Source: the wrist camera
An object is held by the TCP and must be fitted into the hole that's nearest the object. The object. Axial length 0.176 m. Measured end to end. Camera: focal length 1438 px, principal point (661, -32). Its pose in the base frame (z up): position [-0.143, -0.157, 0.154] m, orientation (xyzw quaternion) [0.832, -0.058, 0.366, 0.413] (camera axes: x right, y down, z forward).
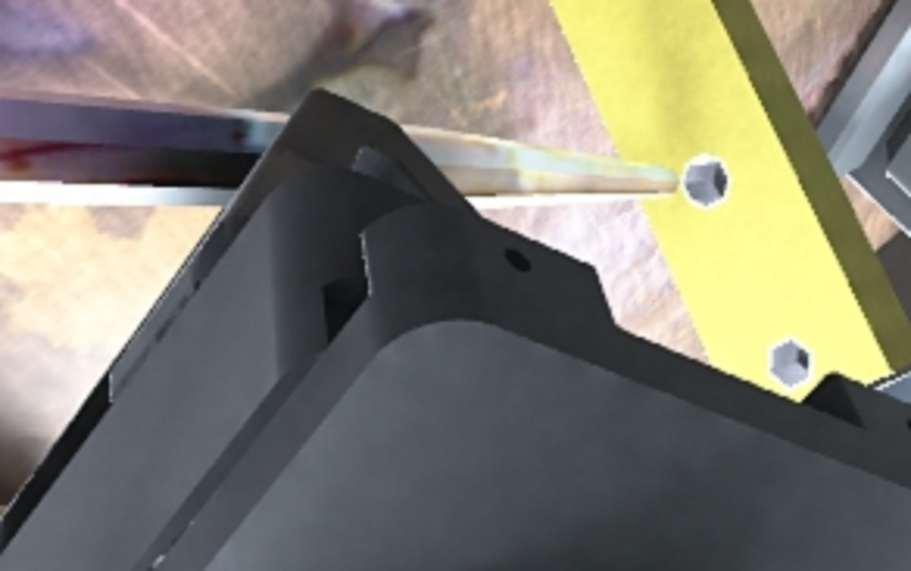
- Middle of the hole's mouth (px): (705, 181)

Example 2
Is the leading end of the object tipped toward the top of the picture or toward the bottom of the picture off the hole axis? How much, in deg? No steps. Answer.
4 degrees down

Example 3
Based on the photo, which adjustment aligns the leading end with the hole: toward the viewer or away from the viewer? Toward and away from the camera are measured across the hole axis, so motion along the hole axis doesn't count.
Toward
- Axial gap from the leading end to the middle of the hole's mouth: 9 mm

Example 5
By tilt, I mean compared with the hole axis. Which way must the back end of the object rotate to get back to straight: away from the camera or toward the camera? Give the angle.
Toward the camera, 6°

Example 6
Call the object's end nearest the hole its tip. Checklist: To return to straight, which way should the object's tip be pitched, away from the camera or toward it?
The tip should be pitched 6° away from the camera.
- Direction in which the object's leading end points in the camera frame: [0.53, 0.16, 0.84]

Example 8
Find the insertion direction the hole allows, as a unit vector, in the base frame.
[0.78, -0.63, 0.00]

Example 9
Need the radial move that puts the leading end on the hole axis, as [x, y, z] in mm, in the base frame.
[2.0, 2.5, 3.4]
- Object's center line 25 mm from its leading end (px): (594, 178)
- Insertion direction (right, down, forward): [0.43, 0.10, 0.90]

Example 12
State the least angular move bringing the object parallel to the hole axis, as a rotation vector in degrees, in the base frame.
[4, 5, -2]

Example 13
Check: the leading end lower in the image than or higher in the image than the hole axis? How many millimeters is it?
0 mm

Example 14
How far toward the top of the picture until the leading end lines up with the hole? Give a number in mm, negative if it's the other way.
0
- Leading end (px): (666, 182)

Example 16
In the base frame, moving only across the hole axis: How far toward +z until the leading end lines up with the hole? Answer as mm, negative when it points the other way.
3
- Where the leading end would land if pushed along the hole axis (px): (684, 181)
